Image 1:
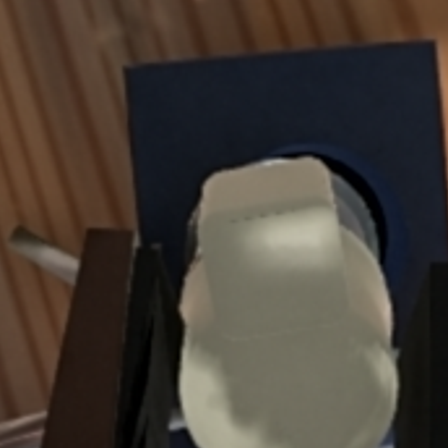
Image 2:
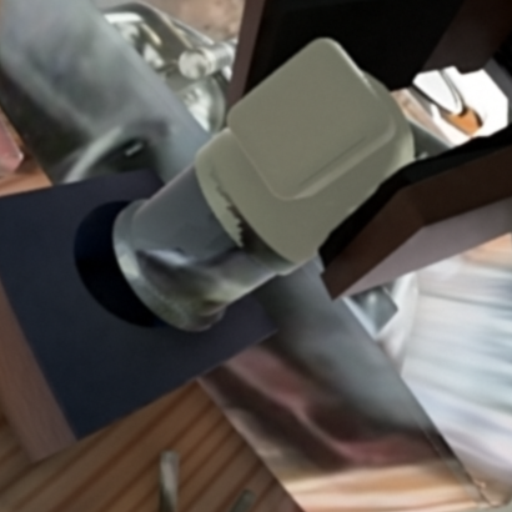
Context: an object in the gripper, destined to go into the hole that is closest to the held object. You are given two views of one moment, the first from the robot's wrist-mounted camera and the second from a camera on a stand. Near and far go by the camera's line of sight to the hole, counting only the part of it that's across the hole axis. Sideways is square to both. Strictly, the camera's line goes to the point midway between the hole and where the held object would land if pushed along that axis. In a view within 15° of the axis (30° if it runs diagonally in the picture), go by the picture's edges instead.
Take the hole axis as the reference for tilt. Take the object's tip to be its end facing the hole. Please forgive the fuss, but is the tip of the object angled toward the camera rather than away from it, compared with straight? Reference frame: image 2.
Yes
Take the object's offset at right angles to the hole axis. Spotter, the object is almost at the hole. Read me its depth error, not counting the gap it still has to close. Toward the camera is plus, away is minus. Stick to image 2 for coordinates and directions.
+0.9 mm
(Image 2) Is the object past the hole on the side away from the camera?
No
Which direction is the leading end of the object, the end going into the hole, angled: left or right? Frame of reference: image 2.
left
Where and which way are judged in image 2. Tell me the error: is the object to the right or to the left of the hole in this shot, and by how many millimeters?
To the right, 4.1 millimeters
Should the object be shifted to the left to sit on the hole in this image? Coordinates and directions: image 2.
Yes
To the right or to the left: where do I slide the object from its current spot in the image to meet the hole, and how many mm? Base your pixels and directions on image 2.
To the left, 4.1 mm
